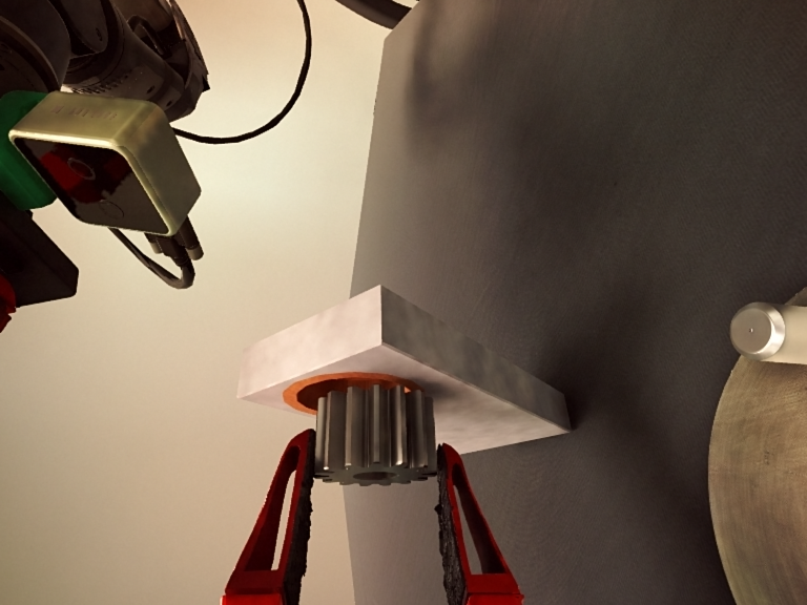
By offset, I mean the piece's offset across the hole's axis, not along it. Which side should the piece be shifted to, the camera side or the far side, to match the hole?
The far side, 6.1 mm.

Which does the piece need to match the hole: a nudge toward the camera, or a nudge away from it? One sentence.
It needs a nudge away from the camera.

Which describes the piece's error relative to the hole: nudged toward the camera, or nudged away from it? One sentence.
It's nudged toward the camera.

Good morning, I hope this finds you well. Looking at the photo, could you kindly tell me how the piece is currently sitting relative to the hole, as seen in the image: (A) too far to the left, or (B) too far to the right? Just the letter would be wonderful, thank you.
B
